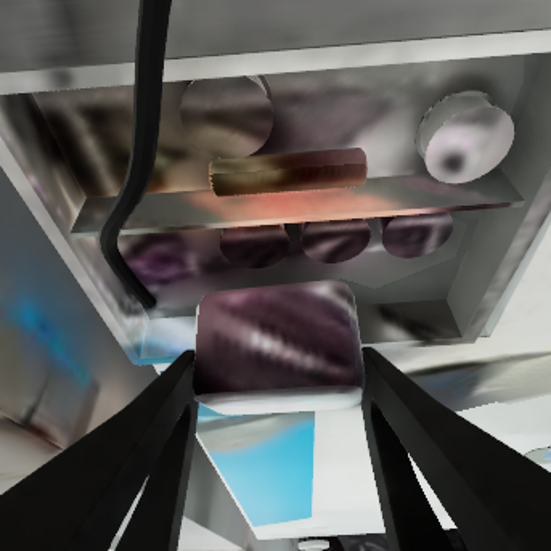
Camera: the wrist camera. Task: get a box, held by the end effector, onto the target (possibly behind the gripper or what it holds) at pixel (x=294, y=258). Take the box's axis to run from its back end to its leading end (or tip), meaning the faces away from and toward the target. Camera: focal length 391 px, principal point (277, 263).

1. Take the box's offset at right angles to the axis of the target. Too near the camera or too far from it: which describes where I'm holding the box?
Too far from it.
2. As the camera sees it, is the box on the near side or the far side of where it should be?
the far side
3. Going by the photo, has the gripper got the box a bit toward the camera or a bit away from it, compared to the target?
A bit away from the camera, 4.3 mm.
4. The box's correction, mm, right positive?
6.5 mm
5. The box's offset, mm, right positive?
-6.5 mm
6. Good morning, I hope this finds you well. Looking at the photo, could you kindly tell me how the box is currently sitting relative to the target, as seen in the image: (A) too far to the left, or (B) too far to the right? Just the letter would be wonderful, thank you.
A
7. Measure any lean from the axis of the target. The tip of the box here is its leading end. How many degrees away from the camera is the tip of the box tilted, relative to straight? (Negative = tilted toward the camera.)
-13°
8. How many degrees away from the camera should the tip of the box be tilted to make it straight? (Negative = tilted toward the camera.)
13°
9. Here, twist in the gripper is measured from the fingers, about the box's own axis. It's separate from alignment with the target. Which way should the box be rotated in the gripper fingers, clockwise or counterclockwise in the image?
Clockwise
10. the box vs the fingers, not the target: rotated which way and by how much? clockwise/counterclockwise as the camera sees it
counterclockwise, 10°
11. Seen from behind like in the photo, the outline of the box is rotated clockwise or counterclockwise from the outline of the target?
counterclockwise
